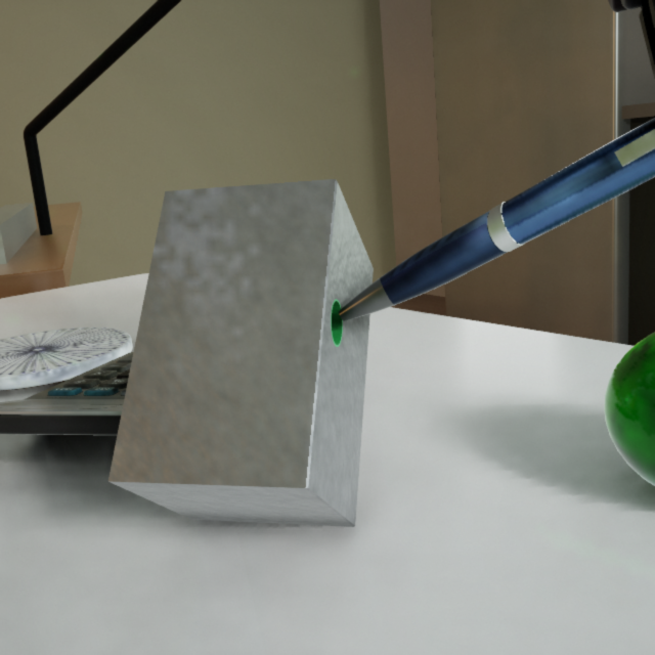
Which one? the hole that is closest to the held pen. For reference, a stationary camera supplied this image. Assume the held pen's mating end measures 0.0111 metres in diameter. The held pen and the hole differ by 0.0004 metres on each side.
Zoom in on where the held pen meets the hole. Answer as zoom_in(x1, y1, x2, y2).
zoom_in(290, 220, 470, 400)
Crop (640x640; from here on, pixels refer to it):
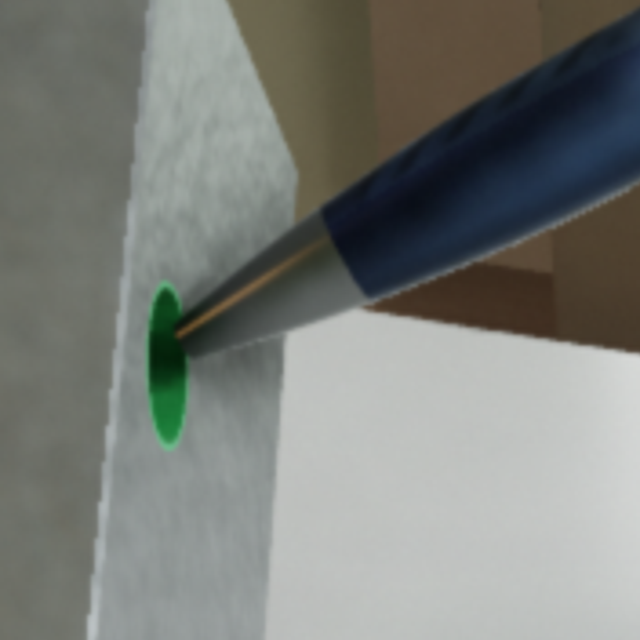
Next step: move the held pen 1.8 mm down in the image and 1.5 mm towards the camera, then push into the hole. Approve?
No. Tilt the held pen's rear end 26° down in the image, pivoting on its leading end. Then make that move, and guide it straight in.
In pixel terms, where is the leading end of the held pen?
[183, 342]
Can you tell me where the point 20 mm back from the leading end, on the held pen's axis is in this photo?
[412, 218]
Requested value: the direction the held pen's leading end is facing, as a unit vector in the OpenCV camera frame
[-0.86, 0.46, 0.23]
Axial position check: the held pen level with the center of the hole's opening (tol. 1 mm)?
yes
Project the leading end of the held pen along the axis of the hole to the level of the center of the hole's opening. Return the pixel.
[172, 342]
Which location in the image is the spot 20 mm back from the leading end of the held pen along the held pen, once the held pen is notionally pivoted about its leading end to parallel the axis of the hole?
[442, 335]
